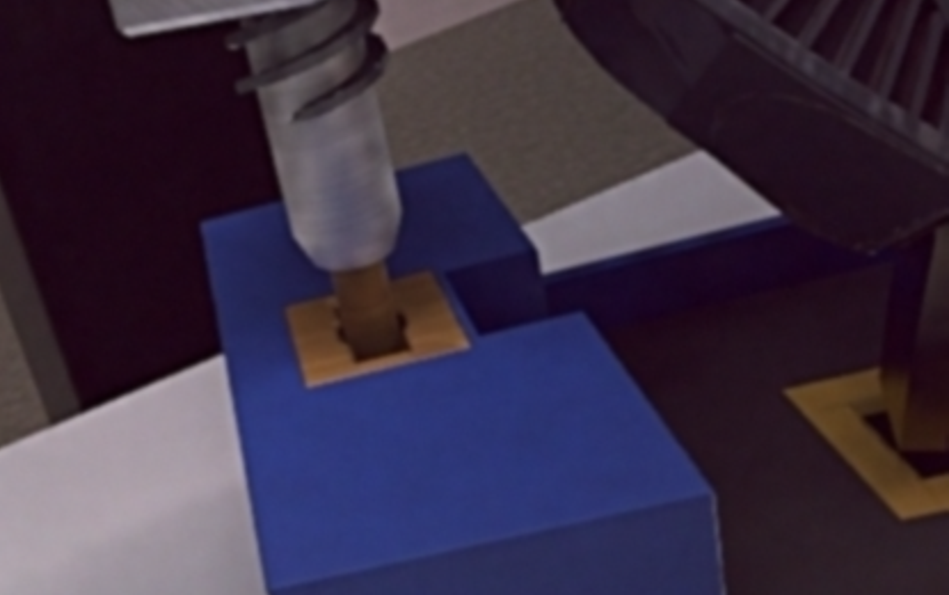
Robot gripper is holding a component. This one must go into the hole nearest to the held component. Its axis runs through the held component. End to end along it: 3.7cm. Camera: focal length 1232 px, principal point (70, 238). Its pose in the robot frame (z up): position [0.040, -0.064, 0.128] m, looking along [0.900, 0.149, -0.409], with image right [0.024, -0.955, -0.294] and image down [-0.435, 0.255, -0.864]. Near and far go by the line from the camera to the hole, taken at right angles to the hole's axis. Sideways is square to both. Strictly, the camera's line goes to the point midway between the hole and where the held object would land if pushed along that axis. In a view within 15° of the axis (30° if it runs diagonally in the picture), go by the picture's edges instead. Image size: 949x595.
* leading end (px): (911, 413)
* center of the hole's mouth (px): (916, 431)
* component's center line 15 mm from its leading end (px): (921, 314)
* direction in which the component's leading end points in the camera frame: [0.30, 0.78, 0.55]
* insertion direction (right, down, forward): [0.29, 0.86, 0.41]
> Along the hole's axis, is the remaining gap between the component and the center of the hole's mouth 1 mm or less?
no
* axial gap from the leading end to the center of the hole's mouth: 5 mm
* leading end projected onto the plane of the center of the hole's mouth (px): (911, 447)
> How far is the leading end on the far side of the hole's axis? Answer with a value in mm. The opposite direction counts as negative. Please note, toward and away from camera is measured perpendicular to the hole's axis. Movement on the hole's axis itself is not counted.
-3
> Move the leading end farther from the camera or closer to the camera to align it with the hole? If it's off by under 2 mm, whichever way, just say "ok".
farther
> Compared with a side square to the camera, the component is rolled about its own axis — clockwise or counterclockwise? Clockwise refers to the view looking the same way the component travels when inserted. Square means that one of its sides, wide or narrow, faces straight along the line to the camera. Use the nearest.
counterclockwise
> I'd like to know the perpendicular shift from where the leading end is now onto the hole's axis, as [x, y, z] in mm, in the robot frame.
[2.5, -1.9, 0.0]
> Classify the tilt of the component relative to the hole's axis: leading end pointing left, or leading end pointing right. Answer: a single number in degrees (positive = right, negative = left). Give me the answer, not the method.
-4.1
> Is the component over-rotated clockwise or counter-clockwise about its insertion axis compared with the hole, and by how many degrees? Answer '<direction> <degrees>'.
clockwise 18.6
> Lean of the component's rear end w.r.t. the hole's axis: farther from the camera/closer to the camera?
closer
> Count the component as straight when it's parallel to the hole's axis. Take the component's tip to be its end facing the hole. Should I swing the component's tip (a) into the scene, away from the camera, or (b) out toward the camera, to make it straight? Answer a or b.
b
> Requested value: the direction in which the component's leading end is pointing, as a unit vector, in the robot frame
[0.16, -0.01, -0.99]
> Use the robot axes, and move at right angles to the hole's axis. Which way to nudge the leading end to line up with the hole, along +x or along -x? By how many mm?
2 mm +x
